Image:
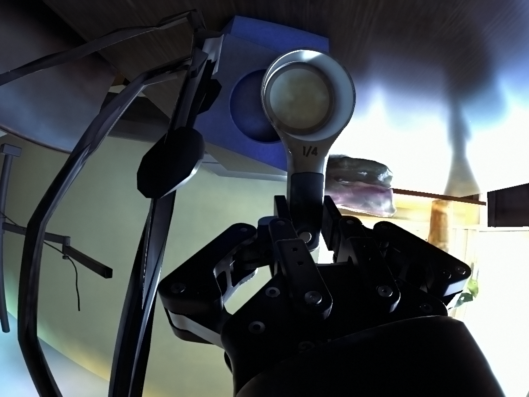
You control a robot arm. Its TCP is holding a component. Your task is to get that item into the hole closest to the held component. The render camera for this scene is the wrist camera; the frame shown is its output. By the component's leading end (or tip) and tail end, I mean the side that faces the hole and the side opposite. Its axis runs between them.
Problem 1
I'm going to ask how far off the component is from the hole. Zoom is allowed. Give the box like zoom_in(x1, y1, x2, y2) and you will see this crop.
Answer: zoom_in(200, 0, 450, 250)
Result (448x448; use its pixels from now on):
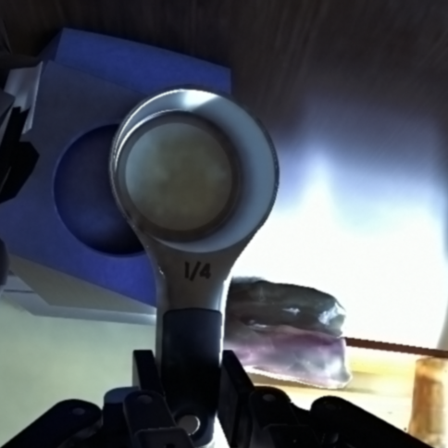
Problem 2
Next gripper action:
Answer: Tilt the component's tail end 4° left and 2° down in the image, pivoting on its leading end. Shift the component 21.0 mm left and 4.7 mm down in the image. Then push it straight in.
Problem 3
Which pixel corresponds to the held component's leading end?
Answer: [179, 176]
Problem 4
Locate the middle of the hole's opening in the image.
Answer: [123, 187]
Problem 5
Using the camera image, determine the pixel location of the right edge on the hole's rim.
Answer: [193, 189]
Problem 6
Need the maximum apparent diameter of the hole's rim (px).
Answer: 142
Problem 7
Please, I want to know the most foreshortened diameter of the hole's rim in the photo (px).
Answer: 138
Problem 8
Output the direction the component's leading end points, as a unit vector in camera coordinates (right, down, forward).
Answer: [-0.13, -0.29, 0.95]
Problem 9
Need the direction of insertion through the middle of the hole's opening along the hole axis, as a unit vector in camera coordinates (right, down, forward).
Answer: [-0.06, -0.33, 0.94]
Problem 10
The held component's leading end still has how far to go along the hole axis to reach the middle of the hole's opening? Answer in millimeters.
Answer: Unclear when looking along the axis: probably 4 to 22 mm. A side view would settle it.
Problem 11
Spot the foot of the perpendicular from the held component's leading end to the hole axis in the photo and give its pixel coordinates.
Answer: [124, 187]
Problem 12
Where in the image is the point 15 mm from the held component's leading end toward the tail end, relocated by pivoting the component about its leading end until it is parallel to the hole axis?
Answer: [188, 173]
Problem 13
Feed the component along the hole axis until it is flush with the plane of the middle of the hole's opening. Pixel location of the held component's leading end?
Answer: [176, 177]
